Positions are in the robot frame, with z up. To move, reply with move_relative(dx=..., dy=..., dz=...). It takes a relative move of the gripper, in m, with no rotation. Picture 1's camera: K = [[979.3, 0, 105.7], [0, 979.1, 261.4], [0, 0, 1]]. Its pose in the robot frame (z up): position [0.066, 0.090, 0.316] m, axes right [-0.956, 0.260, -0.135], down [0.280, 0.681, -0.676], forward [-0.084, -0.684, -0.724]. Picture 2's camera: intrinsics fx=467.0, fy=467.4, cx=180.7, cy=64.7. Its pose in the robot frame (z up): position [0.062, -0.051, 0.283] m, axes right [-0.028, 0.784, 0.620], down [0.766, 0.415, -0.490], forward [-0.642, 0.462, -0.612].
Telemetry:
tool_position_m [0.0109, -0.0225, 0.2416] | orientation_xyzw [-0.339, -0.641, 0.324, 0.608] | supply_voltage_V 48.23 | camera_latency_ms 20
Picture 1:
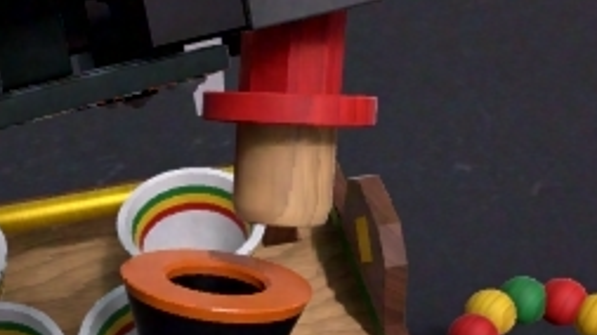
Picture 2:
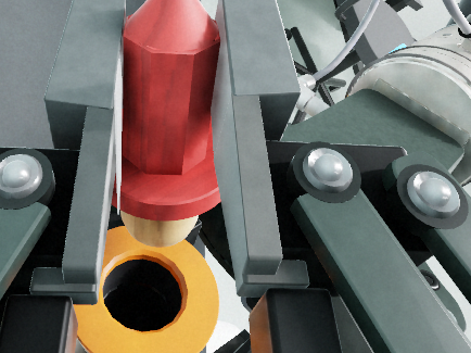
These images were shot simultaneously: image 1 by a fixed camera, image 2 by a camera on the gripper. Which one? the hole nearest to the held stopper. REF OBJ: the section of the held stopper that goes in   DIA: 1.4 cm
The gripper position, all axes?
[0.0109, -0.0225, 0.2416]
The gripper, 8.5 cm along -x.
move_relative(dx=-0.0850, dy=0.0000, dz=0.0000)
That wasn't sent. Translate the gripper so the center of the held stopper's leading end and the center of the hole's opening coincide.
move_relative(dx=0.0106, dy=0.0016, dz=-0.0057)
